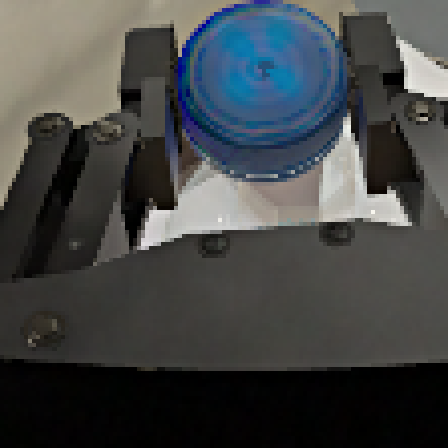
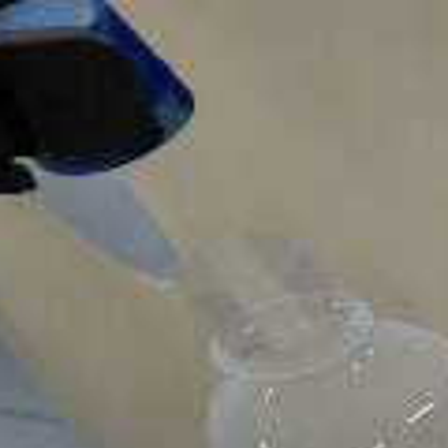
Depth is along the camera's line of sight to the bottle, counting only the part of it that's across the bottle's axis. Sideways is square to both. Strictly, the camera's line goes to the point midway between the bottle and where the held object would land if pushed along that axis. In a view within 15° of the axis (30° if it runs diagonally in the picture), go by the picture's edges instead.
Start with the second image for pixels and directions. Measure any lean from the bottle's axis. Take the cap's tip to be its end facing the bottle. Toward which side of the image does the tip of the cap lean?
Right
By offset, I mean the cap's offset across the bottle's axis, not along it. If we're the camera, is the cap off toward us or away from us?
away from us
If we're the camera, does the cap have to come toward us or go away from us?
toward us
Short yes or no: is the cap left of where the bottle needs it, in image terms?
Yes
